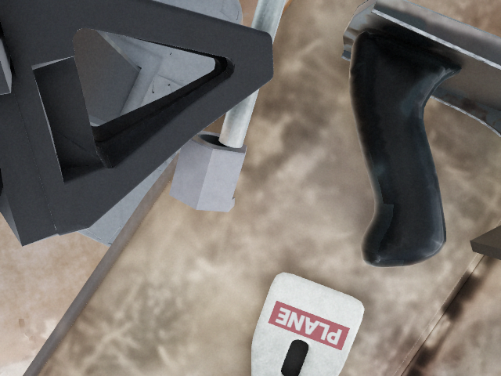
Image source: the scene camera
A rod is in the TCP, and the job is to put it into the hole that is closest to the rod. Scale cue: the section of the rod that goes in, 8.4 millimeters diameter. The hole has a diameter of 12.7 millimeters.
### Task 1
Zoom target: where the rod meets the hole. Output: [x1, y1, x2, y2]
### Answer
[180, 80, 300, 200]
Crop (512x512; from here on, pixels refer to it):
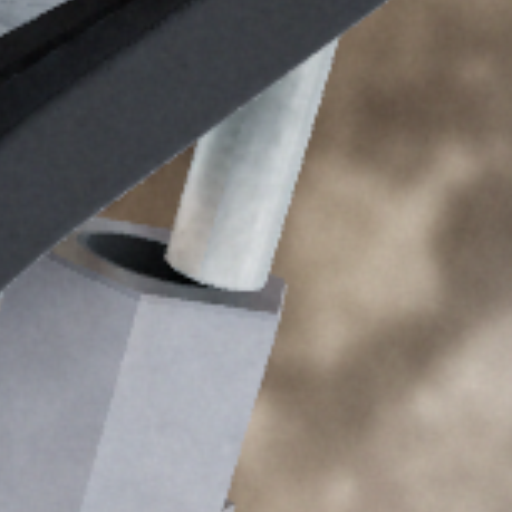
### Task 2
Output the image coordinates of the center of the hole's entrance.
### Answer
(157, 259)
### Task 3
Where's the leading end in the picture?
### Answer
(212, 279)
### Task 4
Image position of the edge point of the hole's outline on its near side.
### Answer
(151, 276)
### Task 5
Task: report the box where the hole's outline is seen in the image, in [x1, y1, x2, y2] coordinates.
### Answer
[84, 233, 230, 287]
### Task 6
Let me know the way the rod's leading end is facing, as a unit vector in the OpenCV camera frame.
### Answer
[-0.29, 0.90, 0.32]
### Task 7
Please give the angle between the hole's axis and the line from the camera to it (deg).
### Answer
77°
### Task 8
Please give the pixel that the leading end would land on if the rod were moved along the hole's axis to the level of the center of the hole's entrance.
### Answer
(207, 295)
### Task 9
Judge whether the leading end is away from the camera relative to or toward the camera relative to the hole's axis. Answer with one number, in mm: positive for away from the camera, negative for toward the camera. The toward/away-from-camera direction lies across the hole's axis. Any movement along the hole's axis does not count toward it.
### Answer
-7.1
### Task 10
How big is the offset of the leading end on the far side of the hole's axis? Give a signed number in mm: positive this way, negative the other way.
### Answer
-7.1
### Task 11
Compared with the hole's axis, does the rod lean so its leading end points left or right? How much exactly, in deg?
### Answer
0°
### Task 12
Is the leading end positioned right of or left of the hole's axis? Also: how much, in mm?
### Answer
right, 4.7 mm
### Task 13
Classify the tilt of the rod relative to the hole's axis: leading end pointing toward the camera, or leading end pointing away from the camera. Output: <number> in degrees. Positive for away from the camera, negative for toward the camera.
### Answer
1
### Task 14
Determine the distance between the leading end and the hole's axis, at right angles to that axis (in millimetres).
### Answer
8.6 mm
